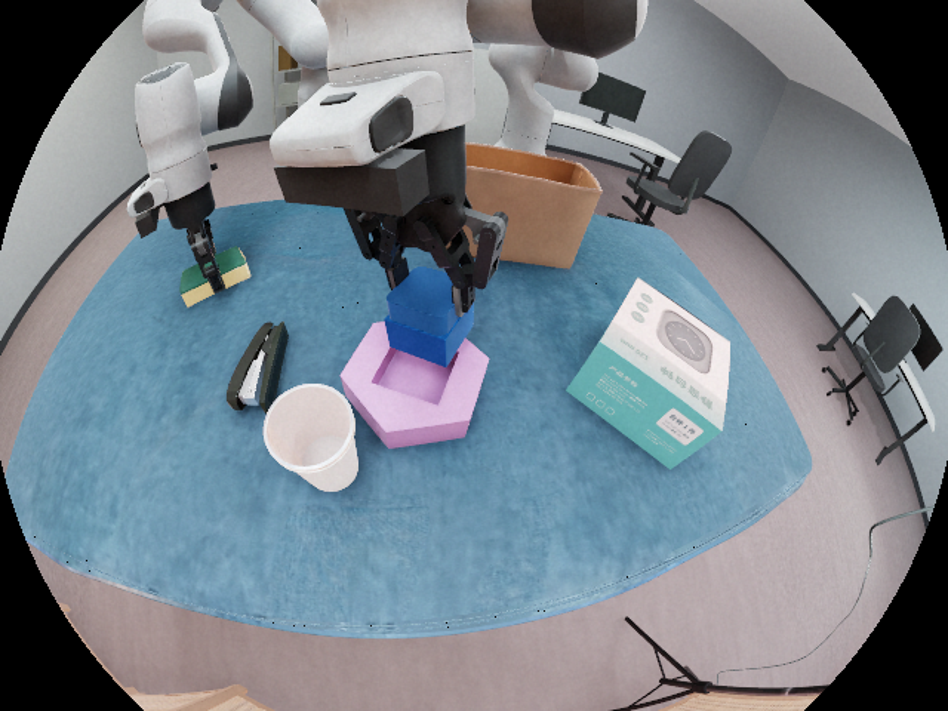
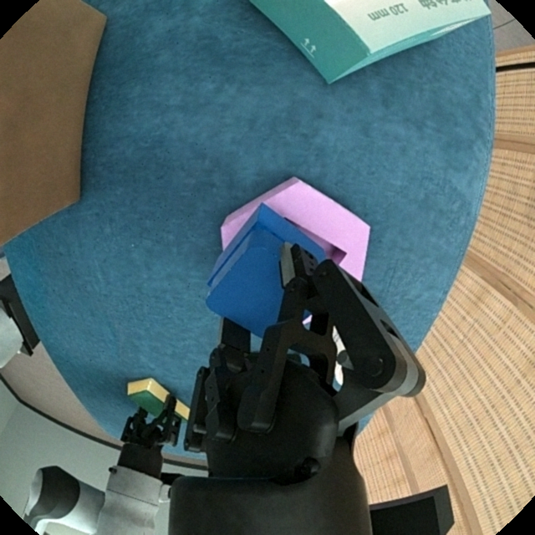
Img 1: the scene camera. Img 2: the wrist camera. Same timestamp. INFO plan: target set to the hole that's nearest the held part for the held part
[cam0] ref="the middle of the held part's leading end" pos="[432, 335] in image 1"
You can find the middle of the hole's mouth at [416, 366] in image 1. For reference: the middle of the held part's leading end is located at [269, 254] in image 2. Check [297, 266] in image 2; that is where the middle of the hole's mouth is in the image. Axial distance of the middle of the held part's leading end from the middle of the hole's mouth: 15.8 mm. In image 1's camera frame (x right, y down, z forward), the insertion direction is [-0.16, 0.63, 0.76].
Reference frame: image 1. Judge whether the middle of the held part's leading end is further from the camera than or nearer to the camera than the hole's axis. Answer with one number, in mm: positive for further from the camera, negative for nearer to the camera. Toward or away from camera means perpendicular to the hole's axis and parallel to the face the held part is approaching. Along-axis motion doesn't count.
29.6
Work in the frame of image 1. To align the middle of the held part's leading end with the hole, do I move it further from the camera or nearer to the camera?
Nearer
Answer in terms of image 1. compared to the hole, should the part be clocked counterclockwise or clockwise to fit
counterclockwise
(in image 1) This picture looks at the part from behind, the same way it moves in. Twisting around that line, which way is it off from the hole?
Clockwise.
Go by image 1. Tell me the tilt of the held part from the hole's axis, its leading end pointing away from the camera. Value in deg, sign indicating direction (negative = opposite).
-3
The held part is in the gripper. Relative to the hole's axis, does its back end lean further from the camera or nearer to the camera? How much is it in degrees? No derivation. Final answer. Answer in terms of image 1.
Further, 3 degrees
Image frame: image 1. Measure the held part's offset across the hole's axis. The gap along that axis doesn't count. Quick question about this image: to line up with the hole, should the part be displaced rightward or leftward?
It should be displaced leftward.
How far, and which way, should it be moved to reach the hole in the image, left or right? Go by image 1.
14.2 mm left
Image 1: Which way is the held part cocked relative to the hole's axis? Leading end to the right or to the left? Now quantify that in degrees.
Right, 7 degrees
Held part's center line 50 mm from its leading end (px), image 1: [429, 298]
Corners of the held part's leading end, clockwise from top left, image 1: [420, 308], [473, 325], [446, 367], [389, 346]
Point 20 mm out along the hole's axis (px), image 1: [416, 354]
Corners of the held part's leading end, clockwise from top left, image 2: [262, 201], [324, 249], [275, 296], [217, 258]
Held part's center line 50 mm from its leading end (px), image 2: [266, 291]
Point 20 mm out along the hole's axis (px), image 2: [299, 276]
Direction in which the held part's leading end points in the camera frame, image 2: [0.06, -0.55, 0.83]
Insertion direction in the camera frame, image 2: [-0.01, -0.46, 0.89]
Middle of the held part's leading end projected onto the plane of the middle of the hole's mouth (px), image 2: [269, 246]
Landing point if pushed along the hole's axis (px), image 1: [431, 345]
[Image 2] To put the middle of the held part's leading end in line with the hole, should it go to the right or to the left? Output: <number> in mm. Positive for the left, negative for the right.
-22.1
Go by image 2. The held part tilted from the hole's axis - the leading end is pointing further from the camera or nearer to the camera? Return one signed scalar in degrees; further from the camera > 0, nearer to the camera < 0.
-5
